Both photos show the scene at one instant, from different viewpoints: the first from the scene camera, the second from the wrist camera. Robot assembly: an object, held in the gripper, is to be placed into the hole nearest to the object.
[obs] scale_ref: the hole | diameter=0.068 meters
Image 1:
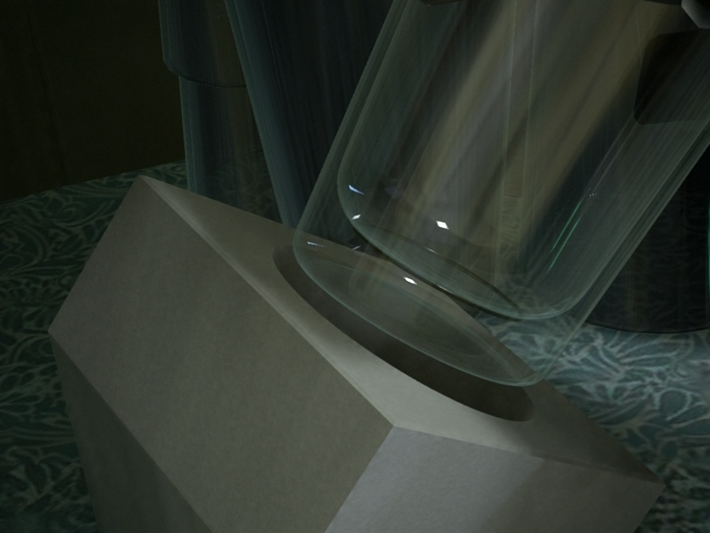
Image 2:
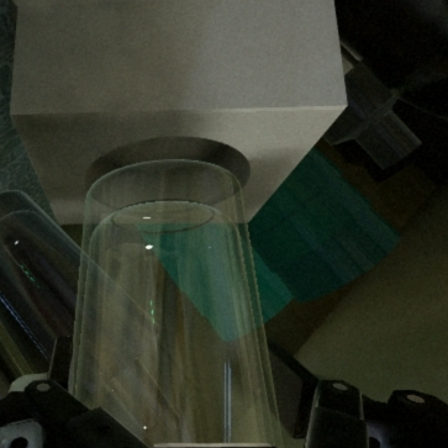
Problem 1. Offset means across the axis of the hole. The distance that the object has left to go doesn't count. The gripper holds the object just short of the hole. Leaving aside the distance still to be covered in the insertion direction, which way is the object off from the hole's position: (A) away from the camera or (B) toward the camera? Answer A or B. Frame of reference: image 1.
A
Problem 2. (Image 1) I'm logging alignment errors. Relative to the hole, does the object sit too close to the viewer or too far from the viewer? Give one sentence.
It sits too far from the viewer.
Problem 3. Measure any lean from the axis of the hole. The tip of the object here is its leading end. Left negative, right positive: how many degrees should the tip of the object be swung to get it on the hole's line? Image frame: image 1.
-4°
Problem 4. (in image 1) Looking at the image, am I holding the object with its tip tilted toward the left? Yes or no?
No
